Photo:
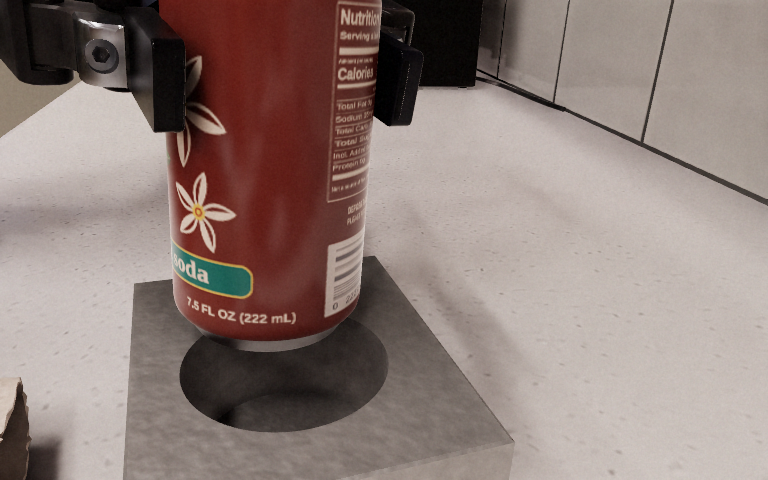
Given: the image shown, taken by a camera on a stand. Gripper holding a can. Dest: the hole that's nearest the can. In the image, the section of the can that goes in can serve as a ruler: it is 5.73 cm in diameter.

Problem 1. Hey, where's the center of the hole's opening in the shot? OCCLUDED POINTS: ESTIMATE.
(286, 360)

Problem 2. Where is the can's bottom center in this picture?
(268, 313)

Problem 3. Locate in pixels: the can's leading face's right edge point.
(341, 312)

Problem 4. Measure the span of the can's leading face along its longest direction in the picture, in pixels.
150

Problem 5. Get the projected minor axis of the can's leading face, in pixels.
72

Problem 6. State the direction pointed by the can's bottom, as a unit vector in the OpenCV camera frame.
[-0.08, 0.93, 0.37]

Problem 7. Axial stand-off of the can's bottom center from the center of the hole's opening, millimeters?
1.7 mm

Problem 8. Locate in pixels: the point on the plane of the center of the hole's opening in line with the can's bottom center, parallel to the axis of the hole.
(269, 318)

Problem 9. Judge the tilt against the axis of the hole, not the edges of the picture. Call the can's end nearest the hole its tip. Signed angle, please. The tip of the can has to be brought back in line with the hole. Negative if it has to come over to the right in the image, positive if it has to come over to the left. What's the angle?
-3°

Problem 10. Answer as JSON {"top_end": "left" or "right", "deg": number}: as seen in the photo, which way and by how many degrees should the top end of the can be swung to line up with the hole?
{"top_end": "left", "deg": 3}

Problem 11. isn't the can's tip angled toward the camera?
yes

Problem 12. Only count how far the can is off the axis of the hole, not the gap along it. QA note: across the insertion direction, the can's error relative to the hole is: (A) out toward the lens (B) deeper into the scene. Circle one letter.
B

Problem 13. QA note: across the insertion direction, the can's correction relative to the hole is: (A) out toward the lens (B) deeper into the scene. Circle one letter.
A
